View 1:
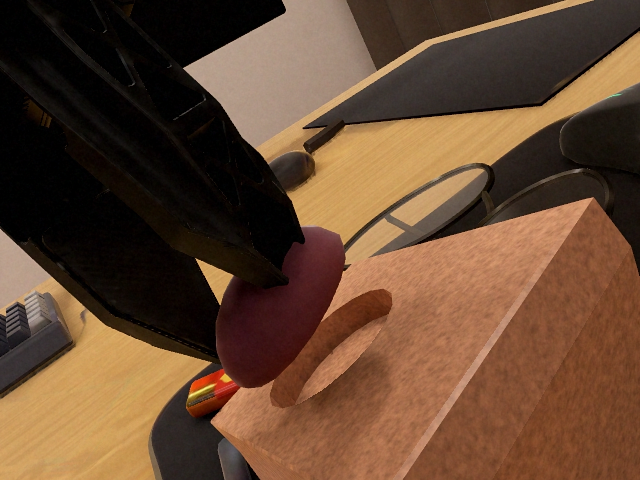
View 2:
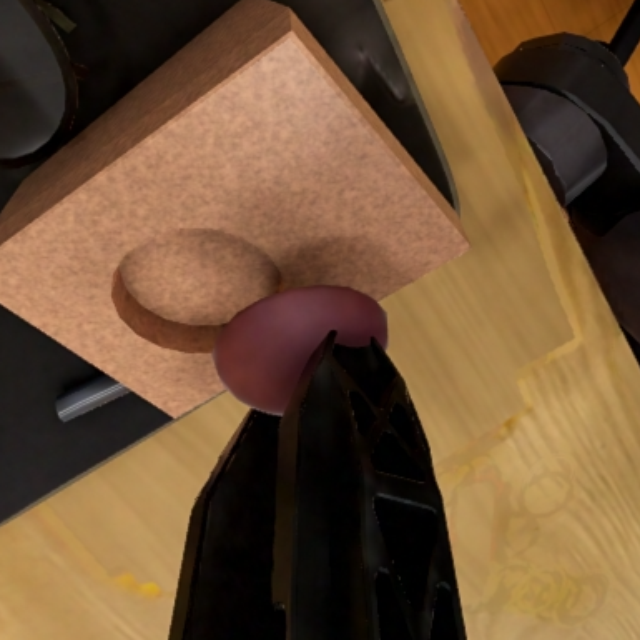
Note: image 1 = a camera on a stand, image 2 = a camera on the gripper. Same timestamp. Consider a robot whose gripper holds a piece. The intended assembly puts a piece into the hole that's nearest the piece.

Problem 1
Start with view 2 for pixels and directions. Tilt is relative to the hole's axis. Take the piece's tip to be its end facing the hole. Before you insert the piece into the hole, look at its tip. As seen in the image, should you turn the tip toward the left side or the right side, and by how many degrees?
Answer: The right side, 9 degrees
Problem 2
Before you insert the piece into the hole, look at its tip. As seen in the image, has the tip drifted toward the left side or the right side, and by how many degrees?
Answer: The left side, 9 degrees
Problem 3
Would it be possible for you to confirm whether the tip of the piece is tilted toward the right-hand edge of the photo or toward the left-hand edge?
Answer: It is tilted toward the left-hand edge.
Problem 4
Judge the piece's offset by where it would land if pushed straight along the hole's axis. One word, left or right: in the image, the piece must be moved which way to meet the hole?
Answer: left
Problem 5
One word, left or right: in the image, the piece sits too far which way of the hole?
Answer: right
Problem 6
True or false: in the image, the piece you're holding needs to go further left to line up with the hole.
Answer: True
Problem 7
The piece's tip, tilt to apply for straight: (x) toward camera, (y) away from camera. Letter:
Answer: y
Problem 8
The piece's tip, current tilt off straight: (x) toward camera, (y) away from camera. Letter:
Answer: x
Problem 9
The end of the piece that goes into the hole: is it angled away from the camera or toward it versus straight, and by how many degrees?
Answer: Toward the camera, 12°
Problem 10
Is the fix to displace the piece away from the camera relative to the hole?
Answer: Yes
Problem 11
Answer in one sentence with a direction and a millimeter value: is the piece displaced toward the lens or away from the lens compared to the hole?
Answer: It is displaced 10 mm toward the lens.
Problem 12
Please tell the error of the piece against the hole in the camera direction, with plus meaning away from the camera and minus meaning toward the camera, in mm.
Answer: -10 mm
